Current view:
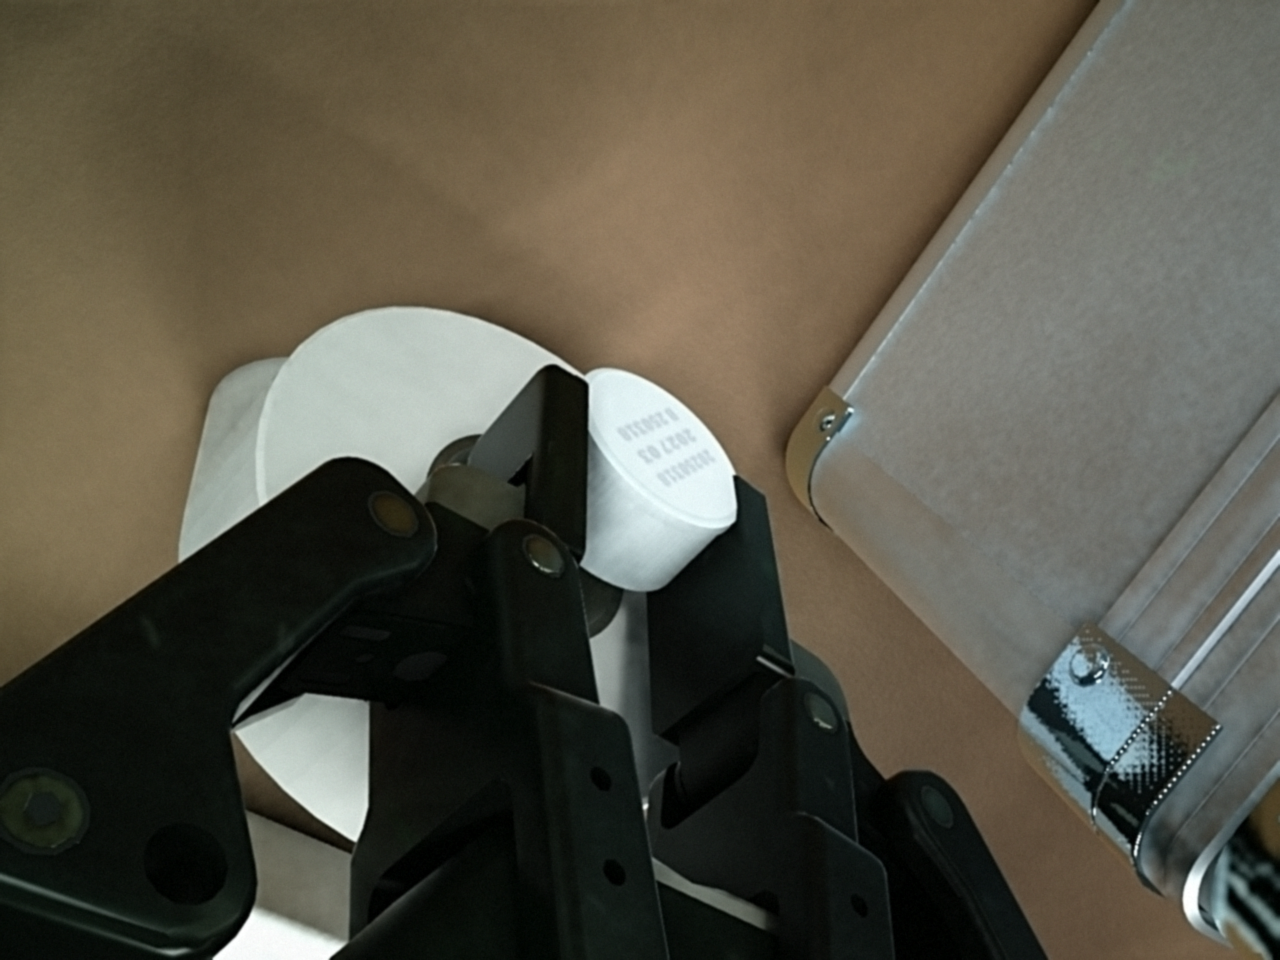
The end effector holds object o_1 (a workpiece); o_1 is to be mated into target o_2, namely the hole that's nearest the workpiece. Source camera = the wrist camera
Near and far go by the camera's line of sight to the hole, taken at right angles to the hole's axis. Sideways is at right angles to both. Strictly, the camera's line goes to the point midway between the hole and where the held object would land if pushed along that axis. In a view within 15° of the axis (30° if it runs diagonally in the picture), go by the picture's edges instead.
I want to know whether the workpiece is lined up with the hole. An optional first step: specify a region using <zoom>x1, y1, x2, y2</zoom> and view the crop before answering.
<zoom>280, 370, 740, 830</zoom>
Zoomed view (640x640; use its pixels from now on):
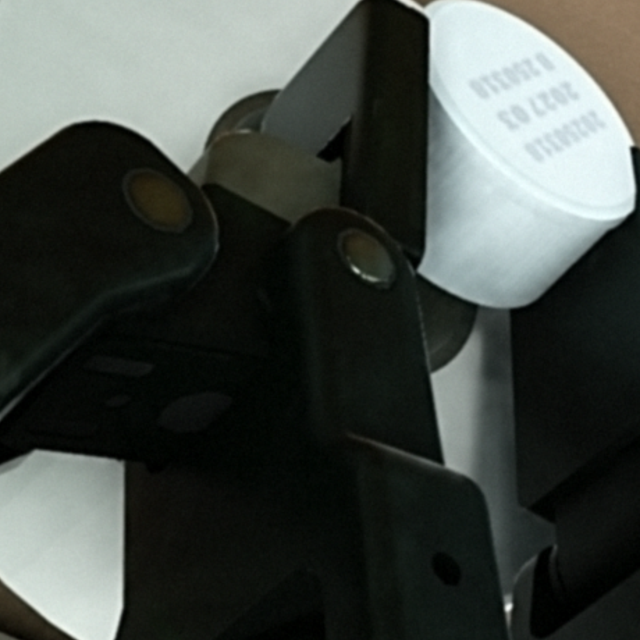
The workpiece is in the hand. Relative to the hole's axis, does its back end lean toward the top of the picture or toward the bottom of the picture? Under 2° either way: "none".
up
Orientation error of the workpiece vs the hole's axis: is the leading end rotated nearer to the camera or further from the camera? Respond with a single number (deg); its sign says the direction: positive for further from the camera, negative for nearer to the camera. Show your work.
If it were straight, the workpiece would be seen about 53° from end-on
It's seen about 59° from end-on
Its back end leans 59 - 53 = 6° further from the camera, so its leading end points nearer to the camera
=> -6
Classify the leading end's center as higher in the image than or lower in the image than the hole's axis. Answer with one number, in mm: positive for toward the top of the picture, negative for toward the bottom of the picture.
-4.2
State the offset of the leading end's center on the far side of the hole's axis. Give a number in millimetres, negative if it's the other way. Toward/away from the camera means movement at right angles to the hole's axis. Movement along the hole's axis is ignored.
5.5
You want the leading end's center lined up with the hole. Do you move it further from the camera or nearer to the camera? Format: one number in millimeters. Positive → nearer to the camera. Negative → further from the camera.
5.5
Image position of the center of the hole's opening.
[346, 229]
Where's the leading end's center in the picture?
[445, 195]
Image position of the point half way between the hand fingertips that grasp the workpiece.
[481, 146]
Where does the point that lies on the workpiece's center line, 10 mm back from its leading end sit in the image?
[502, 136]
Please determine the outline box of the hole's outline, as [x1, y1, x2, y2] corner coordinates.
[216, 103, 464, 364]
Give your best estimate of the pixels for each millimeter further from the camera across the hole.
6.0
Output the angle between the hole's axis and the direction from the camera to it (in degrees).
50°
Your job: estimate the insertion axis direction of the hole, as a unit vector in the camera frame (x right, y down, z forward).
[-0.63, 0.53, 0.57]
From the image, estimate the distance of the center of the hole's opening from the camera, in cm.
18.6 cm
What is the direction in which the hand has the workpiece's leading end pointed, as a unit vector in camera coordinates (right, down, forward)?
[-0.61, 0.63, 0.48]
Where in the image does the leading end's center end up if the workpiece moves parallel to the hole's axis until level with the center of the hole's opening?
[395, 237]
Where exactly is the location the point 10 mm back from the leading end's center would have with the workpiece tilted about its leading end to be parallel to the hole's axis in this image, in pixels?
[503, 146]
